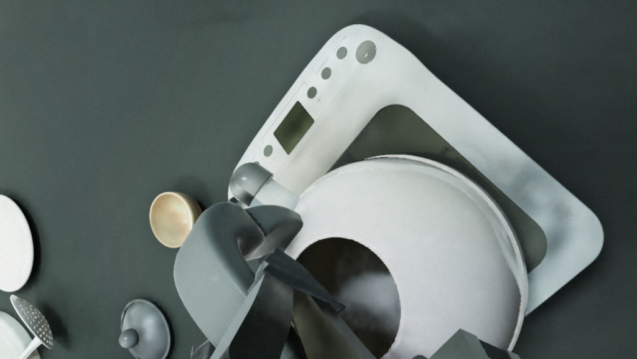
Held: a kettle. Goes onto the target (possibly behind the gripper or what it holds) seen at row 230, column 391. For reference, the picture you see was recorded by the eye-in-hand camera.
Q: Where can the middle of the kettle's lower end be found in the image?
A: (399, 273)
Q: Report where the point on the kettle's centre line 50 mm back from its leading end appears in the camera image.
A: (358, 293)
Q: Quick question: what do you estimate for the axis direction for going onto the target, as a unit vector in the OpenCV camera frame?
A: [0.44, -0.10, 0.89]
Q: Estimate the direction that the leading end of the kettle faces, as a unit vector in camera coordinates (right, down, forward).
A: [0.52, 0.00, 0.86]
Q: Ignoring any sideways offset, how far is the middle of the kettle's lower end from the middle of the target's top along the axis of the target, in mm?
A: 11.8 mm
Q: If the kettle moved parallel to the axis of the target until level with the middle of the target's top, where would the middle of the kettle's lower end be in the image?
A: (405, 267)
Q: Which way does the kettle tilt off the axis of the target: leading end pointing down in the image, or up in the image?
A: Down
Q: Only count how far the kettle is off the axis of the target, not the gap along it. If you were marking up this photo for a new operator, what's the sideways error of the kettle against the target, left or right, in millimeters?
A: Right, 8.9 mm
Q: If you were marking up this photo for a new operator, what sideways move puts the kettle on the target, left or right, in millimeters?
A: Left, 8.9 mm
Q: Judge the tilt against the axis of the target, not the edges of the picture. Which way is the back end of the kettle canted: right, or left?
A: It's canted left.
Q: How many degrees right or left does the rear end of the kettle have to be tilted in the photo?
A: 5° right.
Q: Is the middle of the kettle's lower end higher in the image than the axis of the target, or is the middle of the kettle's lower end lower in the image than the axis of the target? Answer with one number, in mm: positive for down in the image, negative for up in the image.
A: 20.1
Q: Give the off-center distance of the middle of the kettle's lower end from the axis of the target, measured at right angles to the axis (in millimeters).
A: 22.0 mm
